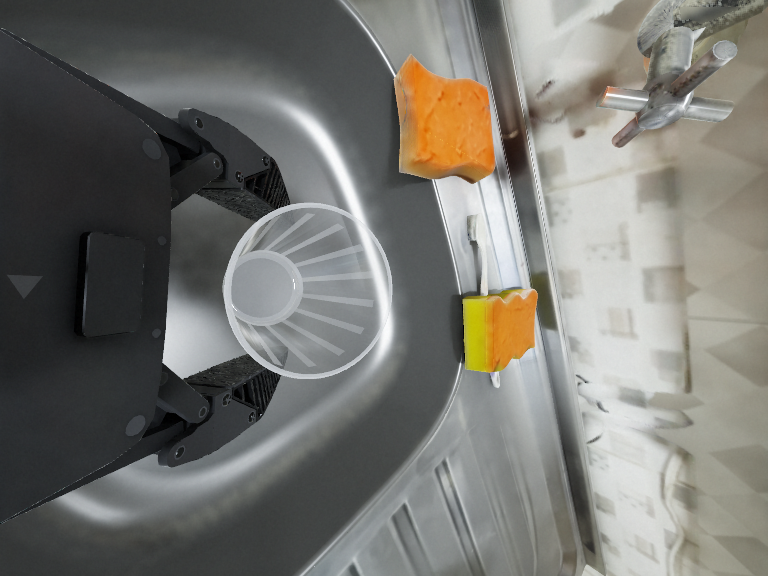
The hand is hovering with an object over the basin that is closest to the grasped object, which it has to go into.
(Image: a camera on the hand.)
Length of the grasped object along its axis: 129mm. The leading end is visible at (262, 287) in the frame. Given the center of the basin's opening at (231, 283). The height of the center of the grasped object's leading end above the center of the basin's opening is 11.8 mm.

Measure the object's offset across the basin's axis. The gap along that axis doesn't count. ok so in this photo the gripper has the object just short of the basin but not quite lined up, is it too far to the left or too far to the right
too far to the right
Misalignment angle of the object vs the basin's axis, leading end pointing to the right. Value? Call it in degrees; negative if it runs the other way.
-2
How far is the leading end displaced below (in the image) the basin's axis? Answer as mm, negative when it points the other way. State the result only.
3.6
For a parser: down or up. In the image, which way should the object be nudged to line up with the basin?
up
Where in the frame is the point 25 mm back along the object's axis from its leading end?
(270, 288)
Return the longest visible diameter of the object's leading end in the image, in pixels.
72
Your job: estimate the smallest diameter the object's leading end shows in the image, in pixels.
67
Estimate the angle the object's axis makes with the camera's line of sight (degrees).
13
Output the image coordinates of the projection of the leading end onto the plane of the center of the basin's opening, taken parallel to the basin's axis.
(260, 287)
